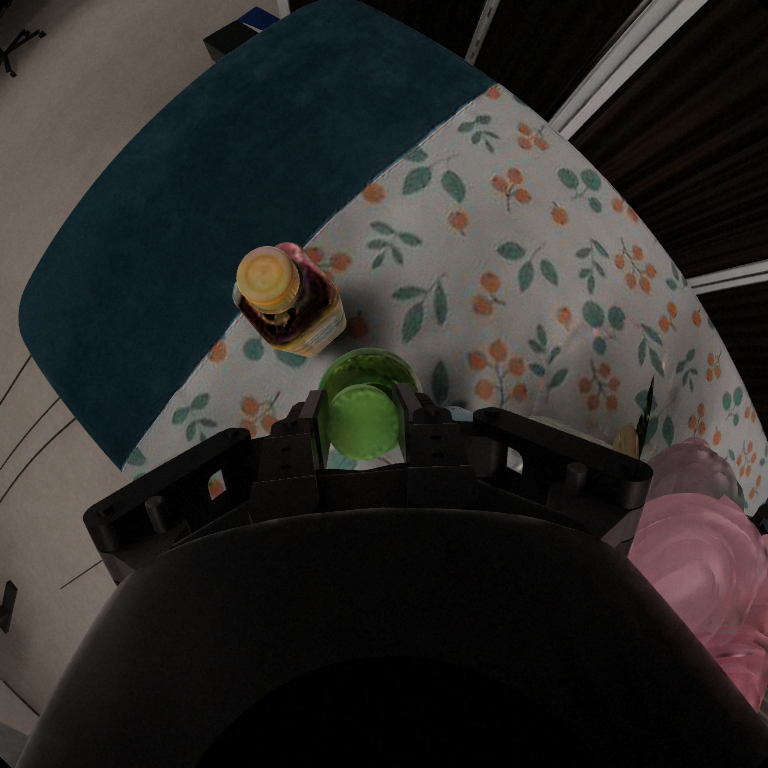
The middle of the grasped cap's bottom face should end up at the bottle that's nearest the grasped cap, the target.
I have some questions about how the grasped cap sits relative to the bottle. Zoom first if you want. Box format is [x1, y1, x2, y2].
[280, 340, 430, 490]
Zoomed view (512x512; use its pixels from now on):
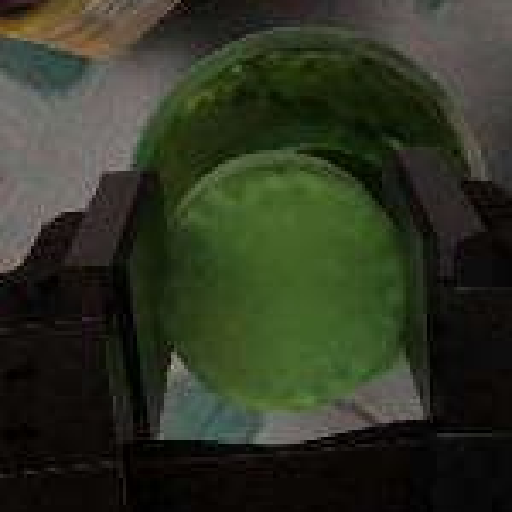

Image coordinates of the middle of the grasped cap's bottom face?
(278, 266)

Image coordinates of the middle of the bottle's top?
(318, 246)

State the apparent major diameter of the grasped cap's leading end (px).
232

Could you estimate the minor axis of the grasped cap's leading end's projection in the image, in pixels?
227

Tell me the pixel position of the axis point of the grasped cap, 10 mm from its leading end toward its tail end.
(281, 279)

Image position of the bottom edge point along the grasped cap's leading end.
(279, 379)

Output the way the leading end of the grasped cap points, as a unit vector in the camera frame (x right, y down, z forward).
[-0.09, -0.06, 0.99]

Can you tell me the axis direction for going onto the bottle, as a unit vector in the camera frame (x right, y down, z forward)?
[-0.06, -0.05, 1.00]

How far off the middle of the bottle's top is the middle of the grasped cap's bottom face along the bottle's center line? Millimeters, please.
Unclear when looking along the axis: roughly 5 to 22 mm. A side view would settle it.

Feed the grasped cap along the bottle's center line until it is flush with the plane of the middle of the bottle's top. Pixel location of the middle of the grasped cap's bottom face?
(278, 258)

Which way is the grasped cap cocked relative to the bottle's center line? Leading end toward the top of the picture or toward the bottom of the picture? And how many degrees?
1° up

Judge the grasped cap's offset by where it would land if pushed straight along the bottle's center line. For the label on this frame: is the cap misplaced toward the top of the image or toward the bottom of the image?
Bottom

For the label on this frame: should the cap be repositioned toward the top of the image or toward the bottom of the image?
Top

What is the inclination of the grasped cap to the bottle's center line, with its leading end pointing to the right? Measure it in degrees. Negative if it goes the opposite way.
-2
